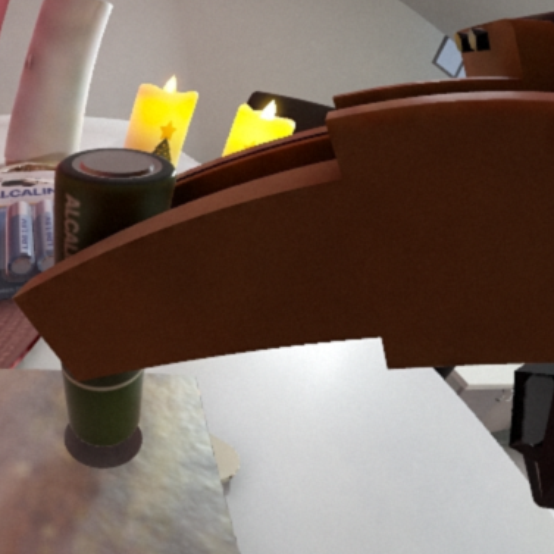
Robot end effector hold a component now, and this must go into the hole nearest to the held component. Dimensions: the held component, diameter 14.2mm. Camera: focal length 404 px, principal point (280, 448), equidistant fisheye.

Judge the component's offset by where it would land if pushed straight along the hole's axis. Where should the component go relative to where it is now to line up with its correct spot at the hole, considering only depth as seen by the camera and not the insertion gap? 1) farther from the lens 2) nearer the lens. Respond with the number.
2

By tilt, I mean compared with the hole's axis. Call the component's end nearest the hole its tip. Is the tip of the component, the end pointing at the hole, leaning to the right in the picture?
Yes

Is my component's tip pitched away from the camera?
Yes.

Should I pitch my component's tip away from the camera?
No.

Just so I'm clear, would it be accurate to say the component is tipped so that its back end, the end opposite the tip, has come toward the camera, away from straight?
Yes
